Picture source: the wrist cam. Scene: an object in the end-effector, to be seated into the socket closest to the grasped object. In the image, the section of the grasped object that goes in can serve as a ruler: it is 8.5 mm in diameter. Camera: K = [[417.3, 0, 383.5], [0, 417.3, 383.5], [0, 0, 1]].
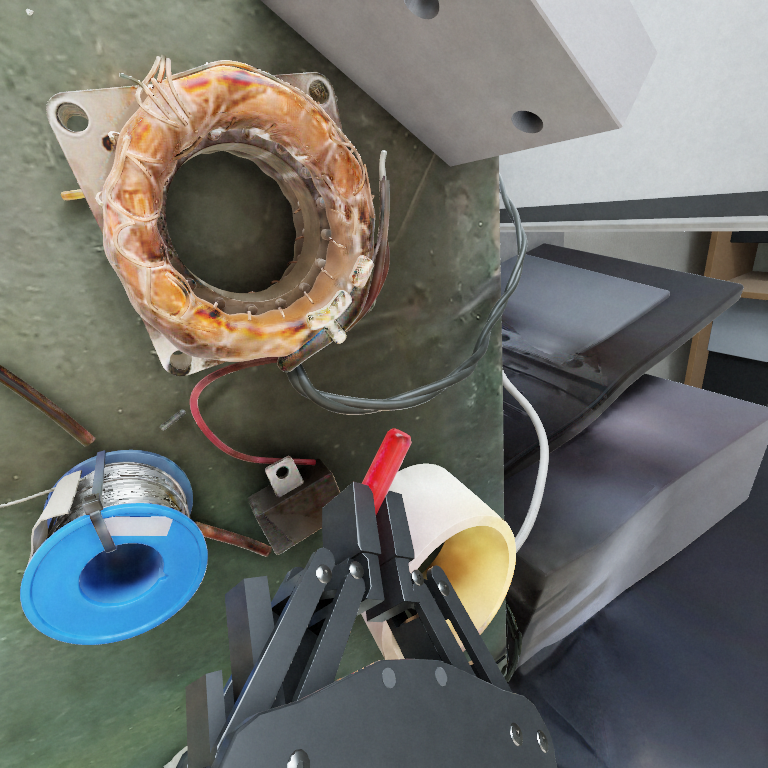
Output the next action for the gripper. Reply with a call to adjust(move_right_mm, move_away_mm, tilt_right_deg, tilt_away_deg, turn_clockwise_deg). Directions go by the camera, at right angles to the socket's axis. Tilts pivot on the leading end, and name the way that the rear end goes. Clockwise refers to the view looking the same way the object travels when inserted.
adjust(-4.7, 14.1, 1, 0, 0)
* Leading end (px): (401, 432)
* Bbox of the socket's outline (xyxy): [511, 110, 543, 133]
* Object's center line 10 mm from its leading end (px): (387, 461)
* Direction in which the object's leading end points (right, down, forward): [0.43, -0.90, -0.07]
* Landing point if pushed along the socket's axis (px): (553, 100)
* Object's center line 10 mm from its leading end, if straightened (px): (388, 461)
